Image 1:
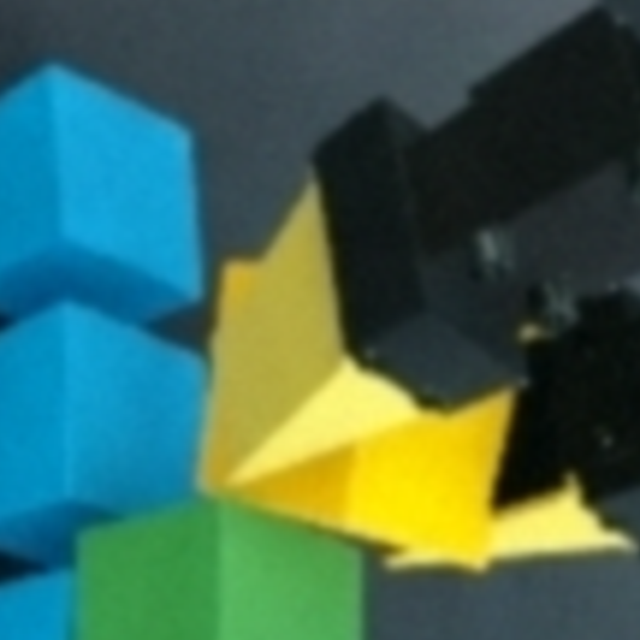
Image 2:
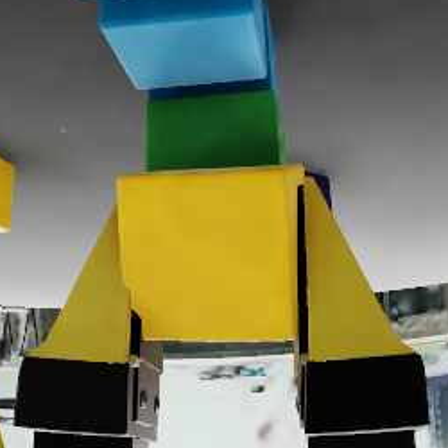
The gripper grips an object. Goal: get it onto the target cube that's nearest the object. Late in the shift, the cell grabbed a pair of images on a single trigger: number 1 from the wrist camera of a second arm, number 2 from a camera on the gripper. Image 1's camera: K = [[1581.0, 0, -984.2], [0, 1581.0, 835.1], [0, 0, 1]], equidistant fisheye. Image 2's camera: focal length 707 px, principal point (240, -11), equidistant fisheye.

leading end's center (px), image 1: (285, 399)
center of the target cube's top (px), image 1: (143, 424)
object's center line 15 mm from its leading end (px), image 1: (360, 411)
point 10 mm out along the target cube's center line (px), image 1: (189, 409)
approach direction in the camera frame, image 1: [-0.07, 0.01, 1.00]
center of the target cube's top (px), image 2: (188, 55)
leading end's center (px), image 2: (217, 169)
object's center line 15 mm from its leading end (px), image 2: (221, 247)
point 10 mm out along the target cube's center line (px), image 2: (189, 100)
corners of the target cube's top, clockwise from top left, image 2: (96, 26), (254, 10), (268, 79), (135, 91)
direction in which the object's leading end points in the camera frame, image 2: [-0.06, -0.97, 0.23]
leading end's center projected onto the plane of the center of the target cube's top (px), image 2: (213, 54)
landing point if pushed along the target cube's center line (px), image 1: (166, 437)
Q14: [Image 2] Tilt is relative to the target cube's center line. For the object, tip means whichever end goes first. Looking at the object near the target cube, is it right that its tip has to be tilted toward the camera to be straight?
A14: No
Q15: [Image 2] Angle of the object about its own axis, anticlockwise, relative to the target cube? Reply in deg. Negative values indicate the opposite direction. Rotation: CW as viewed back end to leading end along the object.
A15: 5
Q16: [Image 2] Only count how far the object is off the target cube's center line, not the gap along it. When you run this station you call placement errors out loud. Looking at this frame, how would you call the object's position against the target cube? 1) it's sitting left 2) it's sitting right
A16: 2
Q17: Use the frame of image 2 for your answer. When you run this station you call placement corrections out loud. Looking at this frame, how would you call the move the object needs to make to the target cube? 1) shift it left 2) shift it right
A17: 1
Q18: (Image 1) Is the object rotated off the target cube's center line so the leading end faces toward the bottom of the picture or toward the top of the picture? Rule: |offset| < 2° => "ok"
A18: up
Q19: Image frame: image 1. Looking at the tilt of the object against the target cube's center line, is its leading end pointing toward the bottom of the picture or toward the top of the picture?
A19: up
